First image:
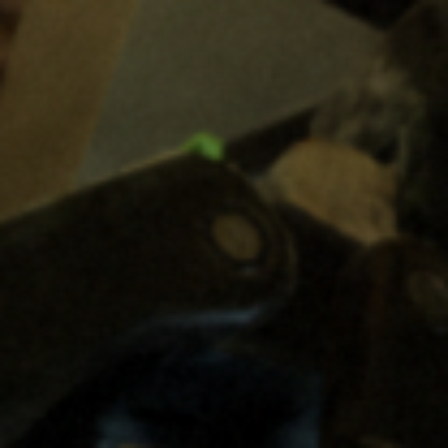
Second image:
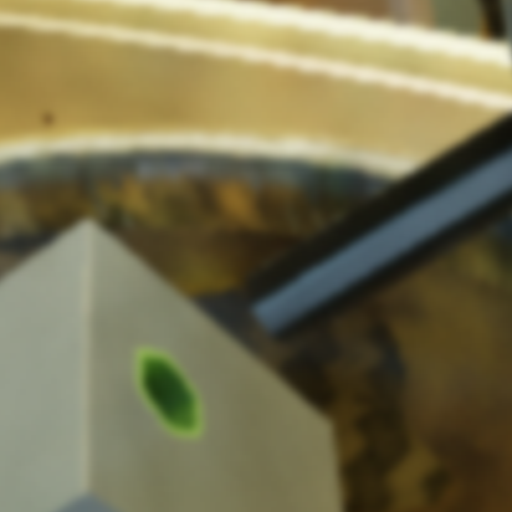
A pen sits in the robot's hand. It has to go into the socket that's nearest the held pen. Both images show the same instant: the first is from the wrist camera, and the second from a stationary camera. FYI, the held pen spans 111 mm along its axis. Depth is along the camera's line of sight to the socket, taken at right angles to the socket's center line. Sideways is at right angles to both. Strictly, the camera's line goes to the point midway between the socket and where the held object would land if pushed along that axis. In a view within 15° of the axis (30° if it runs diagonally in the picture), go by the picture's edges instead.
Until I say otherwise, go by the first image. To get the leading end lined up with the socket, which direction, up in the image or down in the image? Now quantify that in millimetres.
0.1 mm up
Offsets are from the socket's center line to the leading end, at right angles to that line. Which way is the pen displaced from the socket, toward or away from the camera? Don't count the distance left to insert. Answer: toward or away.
toward
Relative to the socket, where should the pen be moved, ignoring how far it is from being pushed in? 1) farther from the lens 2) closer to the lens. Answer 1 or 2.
1
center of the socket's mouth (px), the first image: [208, 174]
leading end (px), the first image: [250, 160]
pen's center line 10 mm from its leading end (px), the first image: [289, 145]
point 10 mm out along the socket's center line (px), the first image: [245, 161]
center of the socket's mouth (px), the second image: [169, 393]
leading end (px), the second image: [271, 311]
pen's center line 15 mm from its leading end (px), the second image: [400, 230]
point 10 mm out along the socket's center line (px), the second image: [249, 344]
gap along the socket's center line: 13.7 mm
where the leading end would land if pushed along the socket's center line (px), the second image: [161, 379]
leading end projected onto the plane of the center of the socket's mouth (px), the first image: [198, 178]
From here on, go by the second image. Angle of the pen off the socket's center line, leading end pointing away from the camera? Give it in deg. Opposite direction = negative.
-1
